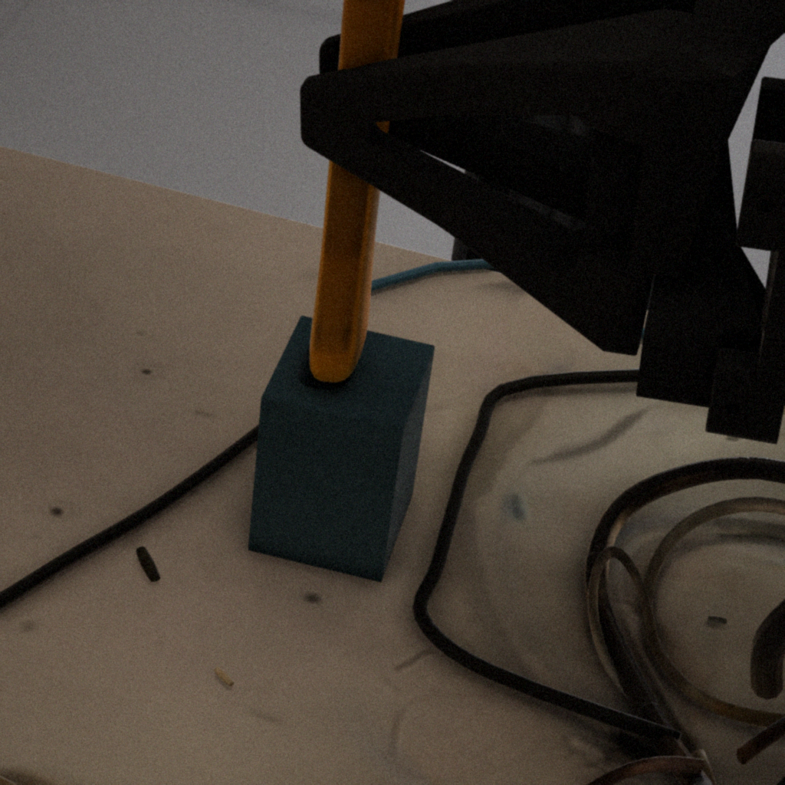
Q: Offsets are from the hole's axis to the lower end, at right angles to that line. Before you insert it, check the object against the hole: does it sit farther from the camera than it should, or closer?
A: Closer
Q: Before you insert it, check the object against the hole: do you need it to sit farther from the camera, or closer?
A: Farther
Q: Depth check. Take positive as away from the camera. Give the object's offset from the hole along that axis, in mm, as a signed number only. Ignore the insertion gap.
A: -2.9
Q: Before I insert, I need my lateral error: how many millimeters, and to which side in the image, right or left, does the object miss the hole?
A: 1.3 mm, right
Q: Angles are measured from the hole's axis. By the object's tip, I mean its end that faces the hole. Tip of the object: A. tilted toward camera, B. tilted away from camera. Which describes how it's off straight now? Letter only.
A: B
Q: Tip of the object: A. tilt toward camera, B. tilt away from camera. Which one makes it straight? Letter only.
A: A
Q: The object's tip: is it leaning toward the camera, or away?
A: away
